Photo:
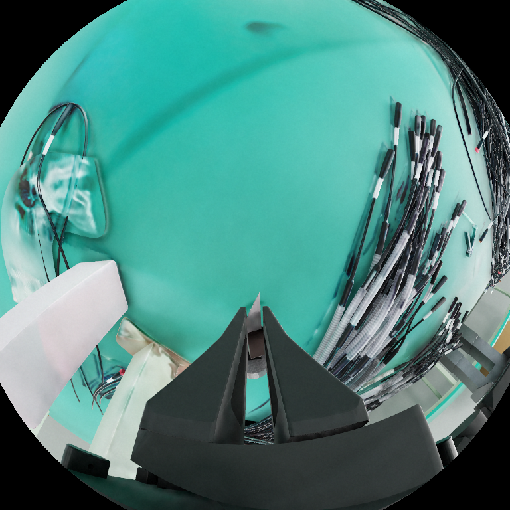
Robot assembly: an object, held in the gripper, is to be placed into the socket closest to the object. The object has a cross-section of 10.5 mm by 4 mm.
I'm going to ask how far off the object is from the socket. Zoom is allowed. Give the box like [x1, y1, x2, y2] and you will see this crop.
[200, 310, 300, 410]
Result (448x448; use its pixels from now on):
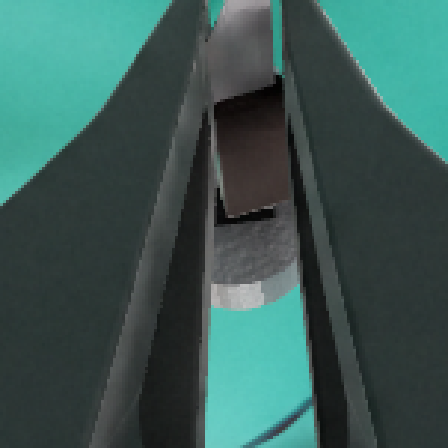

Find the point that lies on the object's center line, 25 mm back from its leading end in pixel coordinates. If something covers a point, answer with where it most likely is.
(249, 122)

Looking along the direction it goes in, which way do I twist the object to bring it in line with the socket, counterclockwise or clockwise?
Twist it 11° clockwise.

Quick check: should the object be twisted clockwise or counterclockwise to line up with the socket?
clockwise

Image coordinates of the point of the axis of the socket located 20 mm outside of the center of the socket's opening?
(225, 154)

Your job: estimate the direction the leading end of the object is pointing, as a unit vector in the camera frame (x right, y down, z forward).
[0.05, 0.81, 0.58]

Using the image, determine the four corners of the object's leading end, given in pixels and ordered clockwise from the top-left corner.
(221, 200), (284, 181), (292, 202), (228, 221)

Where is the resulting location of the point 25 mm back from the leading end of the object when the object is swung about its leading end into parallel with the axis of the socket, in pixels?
(250, 136)

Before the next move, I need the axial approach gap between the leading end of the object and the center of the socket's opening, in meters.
0.0009

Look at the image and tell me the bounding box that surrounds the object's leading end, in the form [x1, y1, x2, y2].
[221, 181, 292, 221]

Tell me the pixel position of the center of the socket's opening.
(233, 204)

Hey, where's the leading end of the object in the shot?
(256, 201)

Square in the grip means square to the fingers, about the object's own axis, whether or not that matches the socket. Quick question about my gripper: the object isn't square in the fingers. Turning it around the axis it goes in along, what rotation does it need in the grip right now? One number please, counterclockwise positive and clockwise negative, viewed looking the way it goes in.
-17°

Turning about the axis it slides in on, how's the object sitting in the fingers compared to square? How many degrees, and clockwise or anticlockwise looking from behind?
17 degrees anticlockwise

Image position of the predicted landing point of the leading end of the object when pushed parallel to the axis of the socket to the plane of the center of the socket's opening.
(256, 203)

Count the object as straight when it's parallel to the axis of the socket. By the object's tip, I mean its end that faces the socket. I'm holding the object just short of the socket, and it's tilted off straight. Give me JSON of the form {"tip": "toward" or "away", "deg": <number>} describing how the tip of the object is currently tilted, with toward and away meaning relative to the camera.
{"tip": "toward", "deg": 5}

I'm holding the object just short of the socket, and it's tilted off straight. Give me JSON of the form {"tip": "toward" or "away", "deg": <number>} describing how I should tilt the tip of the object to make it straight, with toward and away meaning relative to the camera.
{"tip": "away", "deg": 5}

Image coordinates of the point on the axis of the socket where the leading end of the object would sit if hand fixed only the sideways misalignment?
(232, 202)

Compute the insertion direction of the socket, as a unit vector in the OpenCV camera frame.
[0.04, 0.76, 0.64]
